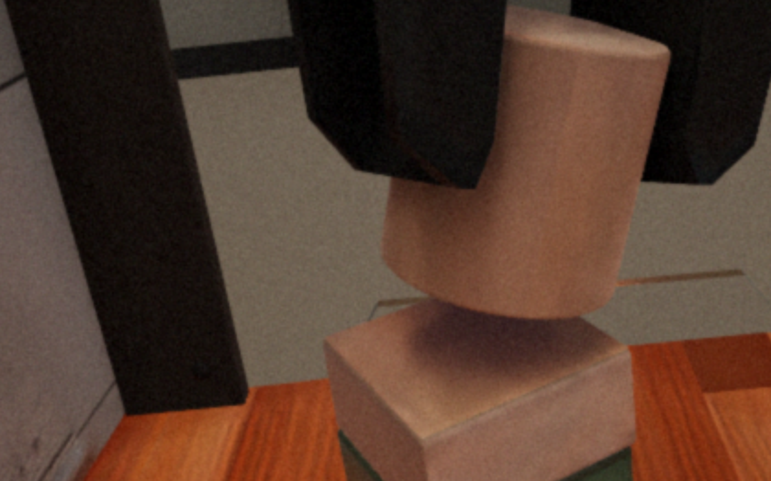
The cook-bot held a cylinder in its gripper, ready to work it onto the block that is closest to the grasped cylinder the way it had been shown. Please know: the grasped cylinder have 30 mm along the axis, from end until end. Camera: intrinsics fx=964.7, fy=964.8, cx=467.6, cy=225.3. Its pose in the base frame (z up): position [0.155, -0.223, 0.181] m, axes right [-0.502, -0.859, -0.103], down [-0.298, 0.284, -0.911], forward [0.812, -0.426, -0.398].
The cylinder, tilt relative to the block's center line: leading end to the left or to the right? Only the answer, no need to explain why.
left

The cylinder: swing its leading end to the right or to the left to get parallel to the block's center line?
right

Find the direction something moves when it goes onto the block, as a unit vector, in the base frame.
[0.00, 0.00, -1.00]

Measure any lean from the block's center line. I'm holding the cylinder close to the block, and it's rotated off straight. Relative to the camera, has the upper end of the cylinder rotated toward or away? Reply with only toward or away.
away

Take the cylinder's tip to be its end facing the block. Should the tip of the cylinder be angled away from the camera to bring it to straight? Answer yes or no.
yes

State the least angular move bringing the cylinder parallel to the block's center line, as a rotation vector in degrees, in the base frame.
[-16, 4, 0]

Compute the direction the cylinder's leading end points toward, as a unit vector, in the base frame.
[0.07, 0.27, -0.96]

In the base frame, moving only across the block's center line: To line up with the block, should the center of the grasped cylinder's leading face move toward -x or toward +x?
+x

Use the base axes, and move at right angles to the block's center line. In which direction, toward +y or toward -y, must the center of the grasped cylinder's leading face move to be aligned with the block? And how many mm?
+y, 3.6 mm

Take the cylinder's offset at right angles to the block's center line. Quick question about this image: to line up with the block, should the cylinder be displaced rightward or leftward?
It should be displaced leftward.

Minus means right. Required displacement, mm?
4.4 mm

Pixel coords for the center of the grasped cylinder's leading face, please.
[496, 268]

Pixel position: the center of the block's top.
[469, 340]

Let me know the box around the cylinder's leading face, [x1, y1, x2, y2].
[379, 225, 612, 321]

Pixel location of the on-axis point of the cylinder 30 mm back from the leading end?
[544, 24]

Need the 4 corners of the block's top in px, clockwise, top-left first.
[317, 334], [506, 267], [635, 347], [419, 440]

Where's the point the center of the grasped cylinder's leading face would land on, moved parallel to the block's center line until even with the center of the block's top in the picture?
[503, 338]

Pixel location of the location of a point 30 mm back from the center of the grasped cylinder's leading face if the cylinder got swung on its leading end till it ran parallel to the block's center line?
[471, 25]

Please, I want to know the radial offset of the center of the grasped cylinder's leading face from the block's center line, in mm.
4.4 mm
